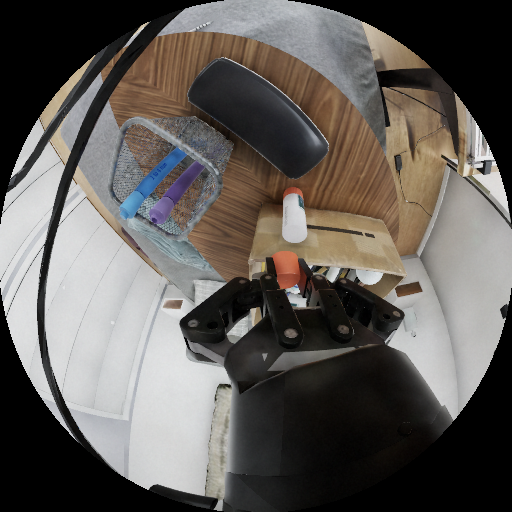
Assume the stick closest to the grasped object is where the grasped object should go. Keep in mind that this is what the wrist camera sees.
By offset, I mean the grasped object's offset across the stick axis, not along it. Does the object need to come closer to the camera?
Yes.
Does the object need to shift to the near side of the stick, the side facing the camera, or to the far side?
near
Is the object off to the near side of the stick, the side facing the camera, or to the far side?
far
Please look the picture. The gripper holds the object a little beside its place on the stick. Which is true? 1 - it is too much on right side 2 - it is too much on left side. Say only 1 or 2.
2
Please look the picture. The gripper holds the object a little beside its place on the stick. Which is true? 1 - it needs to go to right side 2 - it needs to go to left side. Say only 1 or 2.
1
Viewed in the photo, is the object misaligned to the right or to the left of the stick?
Left
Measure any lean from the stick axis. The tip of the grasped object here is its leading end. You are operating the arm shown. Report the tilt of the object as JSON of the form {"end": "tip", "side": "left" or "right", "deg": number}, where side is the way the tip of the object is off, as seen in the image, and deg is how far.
{"end": "tip", "side": "left", "deg": 6.0}
